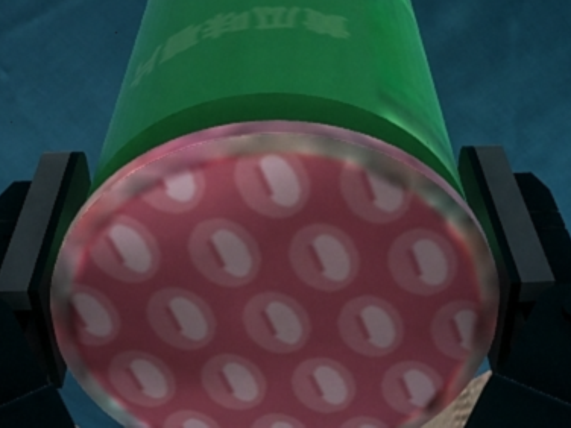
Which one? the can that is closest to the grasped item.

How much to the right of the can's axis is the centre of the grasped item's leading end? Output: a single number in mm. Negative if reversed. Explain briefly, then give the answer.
Leading end at [276, 306], can at [277, 258]
Gap along the axis ≈ 14.4 mm
Pushed straight on, it lands at [278, 246]
Its miss has a component of 0.9 px to the right
Scale that way ≈ 5.74 px/mm
Offset = 0.9 / 5.74 = 0.2 mm
=> 0.2
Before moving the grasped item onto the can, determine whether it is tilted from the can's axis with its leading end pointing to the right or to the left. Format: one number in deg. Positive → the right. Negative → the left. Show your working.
Leading end at [276, 306]
10 mm back along its center line: [276, 351]
If it were straight, that would be at [275, 353]
The difference has a component of 1.5 px to the right
At about 6.62 px/mm, that's 1.5 / 6.62 = 0.2 mm
Its rear end leans asin(0.2 / 10) = 1° that way, so its leading end points to the left
=> -1
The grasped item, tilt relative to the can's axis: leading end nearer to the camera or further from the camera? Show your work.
Leading end at [276, 306]
10 mm back along its center line: [276, 351]
If it were straight, that would be at [275, 353]
The difference has a component of 2.2 px nearer to the camera
At about 4.54 px/mm, that's 2.2 / 4.54 = 0.5 mm
Its rear end leans asin(0.5 / 10) = 3° that way, so its leading end points further from the camera
=> Further
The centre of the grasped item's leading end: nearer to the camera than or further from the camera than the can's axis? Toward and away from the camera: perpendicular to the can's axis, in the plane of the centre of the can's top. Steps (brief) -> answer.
Leading end at [276, 306], can at [277, 258]
Gap along the axis ≈ 14.4 mm
Pushed straight on, it lands at [278, 246]
Its miss has a component of 12.7 px nearer to the camera
Scale that way ≈ 4.3 px/mm
Offset = 12.7 / 4.3 = 3.0 mm
=> Nearer
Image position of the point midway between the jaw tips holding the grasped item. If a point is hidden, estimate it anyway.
[275, 184]
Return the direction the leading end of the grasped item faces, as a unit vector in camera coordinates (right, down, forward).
[-0.03, -0.53, 0.85]
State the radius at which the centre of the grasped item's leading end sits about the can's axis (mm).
3.0 mm
